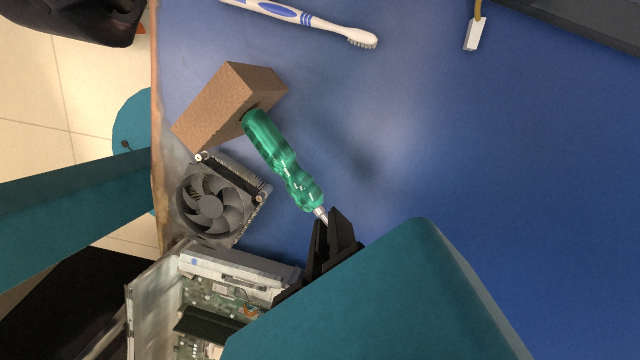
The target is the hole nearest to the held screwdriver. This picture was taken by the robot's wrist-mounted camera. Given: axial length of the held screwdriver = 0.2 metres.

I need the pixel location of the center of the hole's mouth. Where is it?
(250, 111)
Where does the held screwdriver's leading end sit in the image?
(249, 115)
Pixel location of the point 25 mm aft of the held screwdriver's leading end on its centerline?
(266, 137)
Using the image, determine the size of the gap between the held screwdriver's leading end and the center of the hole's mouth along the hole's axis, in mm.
2
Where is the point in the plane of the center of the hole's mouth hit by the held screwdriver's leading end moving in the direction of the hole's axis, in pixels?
(248, 113)
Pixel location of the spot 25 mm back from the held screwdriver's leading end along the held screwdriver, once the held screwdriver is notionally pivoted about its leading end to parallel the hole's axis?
(269, 137)
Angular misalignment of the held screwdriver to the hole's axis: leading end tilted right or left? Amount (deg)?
4° right
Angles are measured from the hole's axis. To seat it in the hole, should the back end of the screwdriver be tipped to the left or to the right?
right
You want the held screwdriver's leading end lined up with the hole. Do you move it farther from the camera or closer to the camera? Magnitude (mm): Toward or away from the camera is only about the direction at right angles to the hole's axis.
Can't tell exactly from this view: somewhere between 11 mm closer and 5 mm farther. I'd look again from closer, or from another side.
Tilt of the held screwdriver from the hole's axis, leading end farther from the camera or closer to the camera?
farther
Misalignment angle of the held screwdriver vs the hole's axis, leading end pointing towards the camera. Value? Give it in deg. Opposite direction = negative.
-14
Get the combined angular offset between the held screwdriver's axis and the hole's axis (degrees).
14
